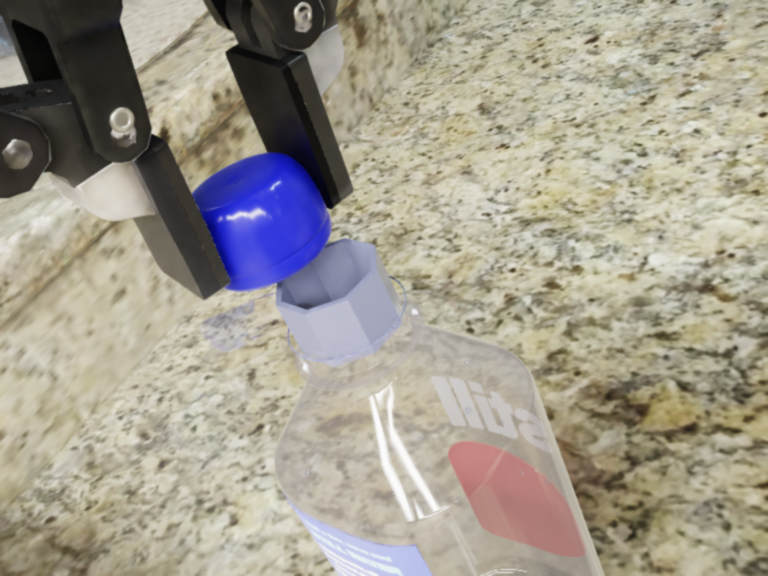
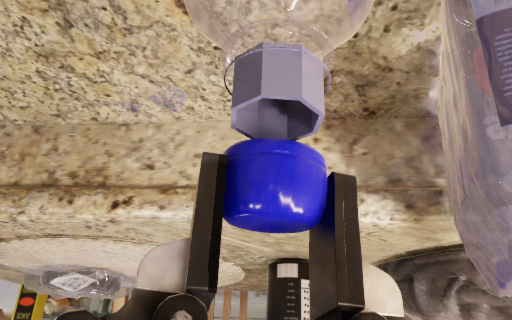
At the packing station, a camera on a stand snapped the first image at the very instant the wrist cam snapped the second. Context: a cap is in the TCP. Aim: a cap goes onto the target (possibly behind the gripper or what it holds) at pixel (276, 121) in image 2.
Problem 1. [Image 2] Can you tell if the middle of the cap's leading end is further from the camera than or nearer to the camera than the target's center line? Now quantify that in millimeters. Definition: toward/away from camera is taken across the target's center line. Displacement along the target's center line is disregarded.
further, 15 mm
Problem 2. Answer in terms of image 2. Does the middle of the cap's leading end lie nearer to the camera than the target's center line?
no
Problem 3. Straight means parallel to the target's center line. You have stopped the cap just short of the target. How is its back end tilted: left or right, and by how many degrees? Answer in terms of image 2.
Left, 2°
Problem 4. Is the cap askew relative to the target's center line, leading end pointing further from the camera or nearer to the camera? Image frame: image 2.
nearer
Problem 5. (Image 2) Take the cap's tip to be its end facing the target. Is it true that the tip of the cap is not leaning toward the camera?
No
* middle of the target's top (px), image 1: (325, 274)
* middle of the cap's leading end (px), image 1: (274, 253)
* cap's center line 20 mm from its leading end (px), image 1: (236, 182)
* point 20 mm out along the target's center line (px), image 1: (290, 204)
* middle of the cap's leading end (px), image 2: (273, 157)
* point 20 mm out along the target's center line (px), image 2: (274, 189)
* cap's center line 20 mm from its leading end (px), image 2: (269, 223)
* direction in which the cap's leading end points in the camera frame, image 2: [0.08, -0.93, 0.36]
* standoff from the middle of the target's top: 4 mm
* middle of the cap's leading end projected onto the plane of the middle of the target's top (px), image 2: (274, 146)
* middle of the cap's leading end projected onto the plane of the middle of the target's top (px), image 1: (281, 265)
